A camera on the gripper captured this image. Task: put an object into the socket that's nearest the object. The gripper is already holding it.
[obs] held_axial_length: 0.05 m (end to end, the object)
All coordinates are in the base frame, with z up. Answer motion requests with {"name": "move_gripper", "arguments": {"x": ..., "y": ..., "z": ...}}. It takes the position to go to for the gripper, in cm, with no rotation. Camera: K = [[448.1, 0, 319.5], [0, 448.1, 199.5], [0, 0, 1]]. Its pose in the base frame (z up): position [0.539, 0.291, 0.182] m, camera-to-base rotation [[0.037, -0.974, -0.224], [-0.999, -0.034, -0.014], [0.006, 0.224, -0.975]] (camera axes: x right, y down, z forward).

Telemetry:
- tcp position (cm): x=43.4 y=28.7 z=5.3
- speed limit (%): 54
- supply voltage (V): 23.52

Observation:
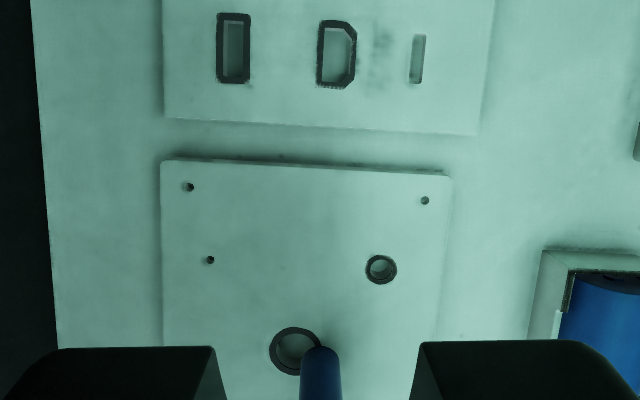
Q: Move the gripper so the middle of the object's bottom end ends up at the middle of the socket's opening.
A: {"name": "move_gripper", "arguments": {"x": 43.8, "y": 29.7, "z": 5.1}}

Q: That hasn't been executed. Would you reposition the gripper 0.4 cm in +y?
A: {"name": "move_gripper", "arguments": {"x": 43.4, "y": 29.1, "z": 5.3}}
